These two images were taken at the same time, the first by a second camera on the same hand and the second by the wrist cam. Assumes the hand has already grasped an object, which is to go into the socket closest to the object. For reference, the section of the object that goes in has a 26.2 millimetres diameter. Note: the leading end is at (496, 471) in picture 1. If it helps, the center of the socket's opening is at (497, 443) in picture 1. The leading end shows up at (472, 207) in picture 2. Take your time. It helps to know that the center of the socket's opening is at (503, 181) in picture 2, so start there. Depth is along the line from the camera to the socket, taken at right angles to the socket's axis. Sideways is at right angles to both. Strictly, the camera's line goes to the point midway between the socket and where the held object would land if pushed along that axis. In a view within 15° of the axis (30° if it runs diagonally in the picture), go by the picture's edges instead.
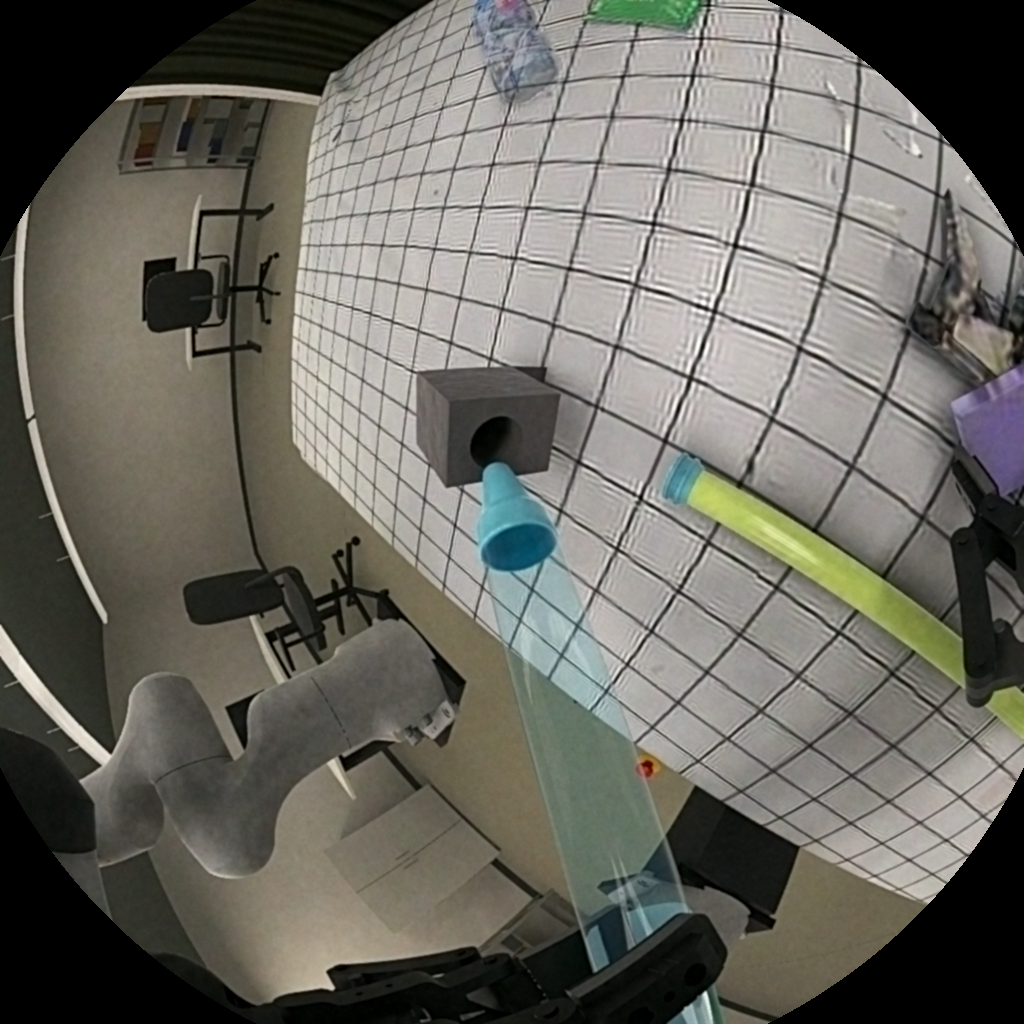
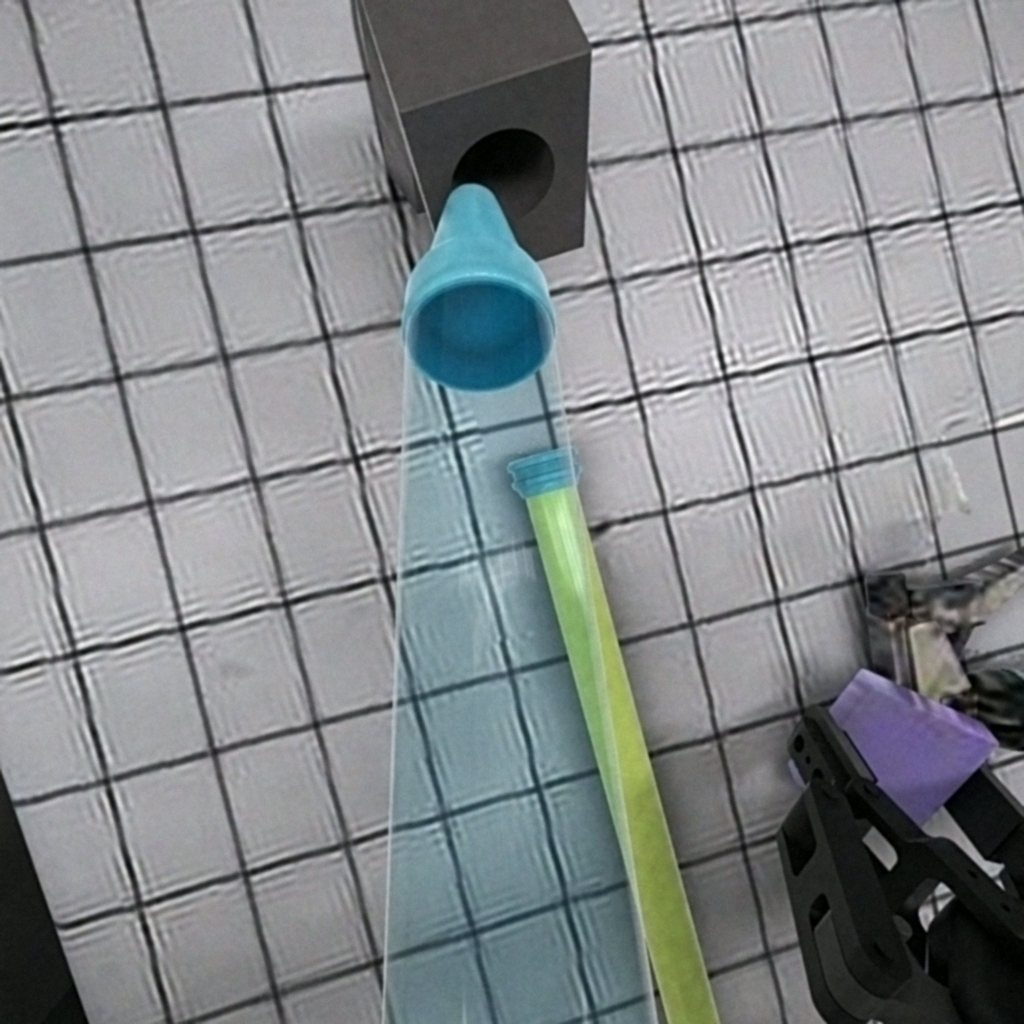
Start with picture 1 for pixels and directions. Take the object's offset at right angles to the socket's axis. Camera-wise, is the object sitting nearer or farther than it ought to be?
farther
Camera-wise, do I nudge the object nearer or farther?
nearer
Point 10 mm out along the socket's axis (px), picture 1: (506, 452)
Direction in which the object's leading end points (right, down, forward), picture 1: [-0.23, -0.72, 0.66]
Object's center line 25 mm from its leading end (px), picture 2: (476, 274)
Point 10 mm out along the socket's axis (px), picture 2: (514, 211)
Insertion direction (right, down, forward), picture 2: [-0.29, -0.91, 0.30]
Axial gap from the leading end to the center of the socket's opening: 8.6 mm
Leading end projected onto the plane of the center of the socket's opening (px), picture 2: (462, 181)
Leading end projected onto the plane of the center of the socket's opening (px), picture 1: (488, 463)
